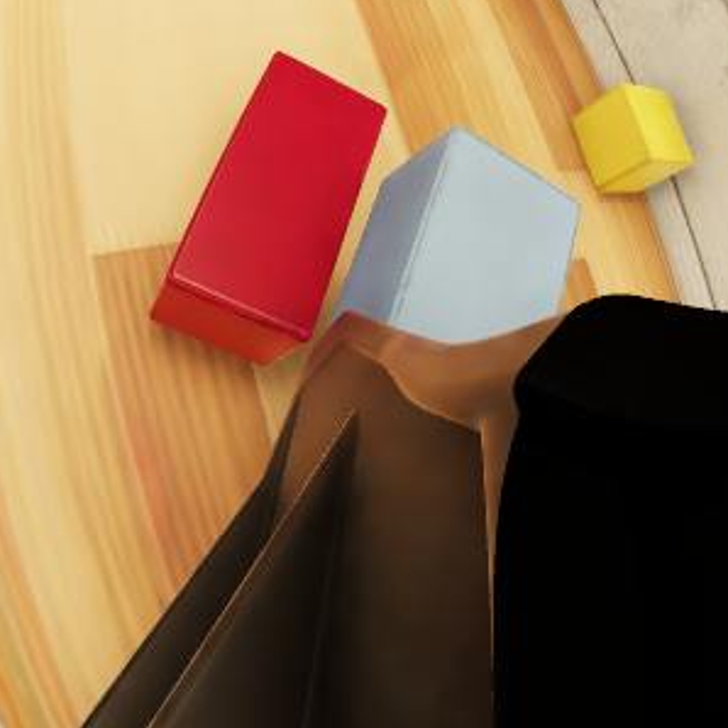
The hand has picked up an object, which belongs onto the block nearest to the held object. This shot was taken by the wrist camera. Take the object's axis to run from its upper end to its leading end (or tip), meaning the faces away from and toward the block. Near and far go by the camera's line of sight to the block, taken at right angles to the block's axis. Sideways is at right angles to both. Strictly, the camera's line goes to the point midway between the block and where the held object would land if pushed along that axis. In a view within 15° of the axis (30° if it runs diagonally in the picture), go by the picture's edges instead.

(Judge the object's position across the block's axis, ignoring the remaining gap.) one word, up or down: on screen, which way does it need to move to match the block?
up
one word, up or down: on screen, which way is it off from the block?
down
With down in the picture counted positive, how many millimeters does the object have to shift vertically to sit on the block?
-37.8 mm
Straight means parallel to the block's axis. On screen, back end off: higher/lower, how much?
Lower, 3°
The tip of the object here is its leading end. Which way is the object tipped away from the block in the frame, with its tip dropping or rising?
rising
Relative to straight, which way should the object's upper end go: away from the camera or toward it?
Its upper end should go away from the camera.
